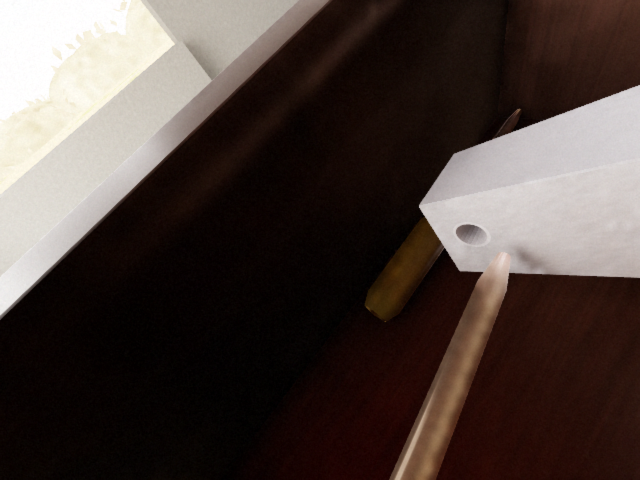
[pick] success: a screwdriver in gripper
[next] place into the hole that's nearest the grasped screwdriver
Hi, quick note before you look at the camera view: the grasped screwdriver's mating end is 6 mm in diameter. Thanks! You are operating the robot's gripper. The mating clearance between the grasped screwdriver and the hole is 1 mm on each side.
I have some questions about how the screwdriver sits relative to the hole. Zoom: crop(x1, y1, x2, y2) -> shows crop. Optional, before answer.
crop(400, 150, 600, 350)
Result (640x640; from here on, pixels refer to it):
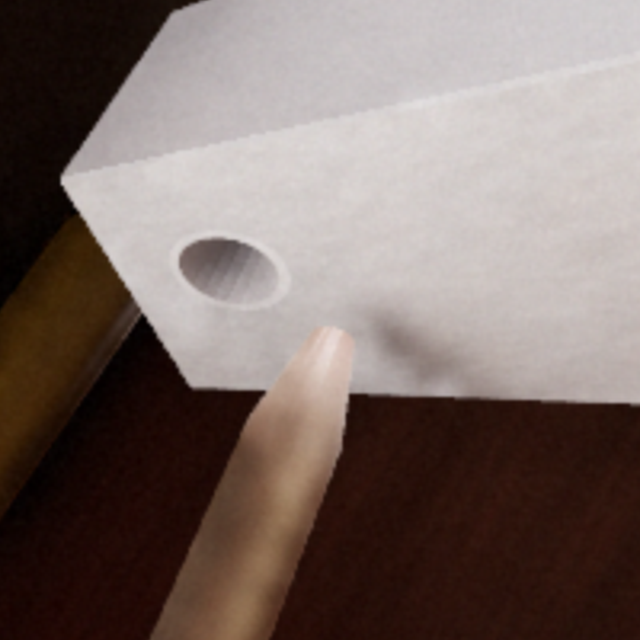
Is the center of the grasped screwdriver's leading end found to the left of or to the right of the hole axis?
right
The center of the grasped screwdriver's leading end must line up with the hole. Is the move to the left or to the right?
left
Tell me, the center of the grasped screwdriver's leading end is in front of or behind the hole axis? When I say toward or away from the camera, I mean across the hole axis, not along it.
in front
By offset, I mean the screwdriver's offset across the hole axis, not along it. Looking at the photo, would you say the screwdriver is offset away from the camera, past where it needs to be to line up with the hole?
No
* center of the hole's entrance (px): (227, 271)
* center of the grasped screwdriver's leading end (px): (331, 339)
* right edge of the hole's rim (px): (278, 287)
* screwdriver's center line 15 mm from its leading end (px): (270, 488)
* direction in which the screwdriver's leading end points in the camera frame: [0.59, -0.69, 0.41]
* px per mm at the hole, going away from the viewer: 7.8
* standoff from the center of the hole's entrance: 5 mm
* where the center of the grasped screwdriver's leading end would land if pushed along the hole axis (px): (347, 300)
